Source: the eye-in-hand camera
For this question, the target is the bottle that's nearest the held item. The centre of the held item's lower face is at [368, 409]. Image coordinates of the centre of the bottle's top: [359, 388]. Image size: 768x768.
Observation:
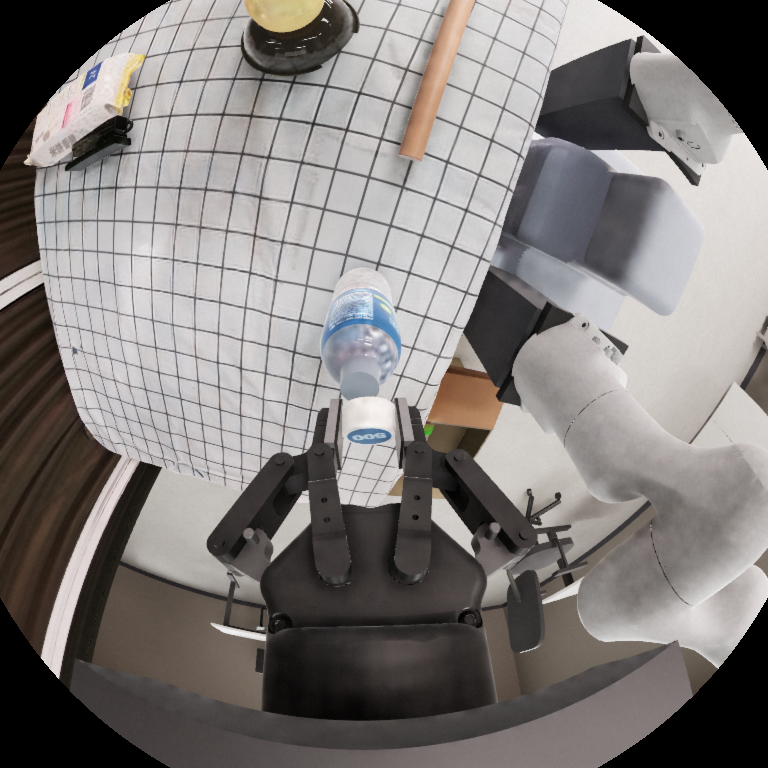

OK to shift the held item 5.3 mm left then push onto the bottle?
No. Tilt the held item's tail end 24° toward the camera, pivoting on its leading end. Then make that move, and slide it straight on.
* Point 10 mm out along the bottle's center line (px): [359, 398]
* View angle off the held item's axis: 64°
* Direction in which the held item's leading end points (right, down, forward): [-0.05, -0.86, 0.51]
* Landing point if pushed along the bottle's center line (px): [368, 388]
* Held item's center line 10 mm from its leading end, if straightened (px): [368, 420]
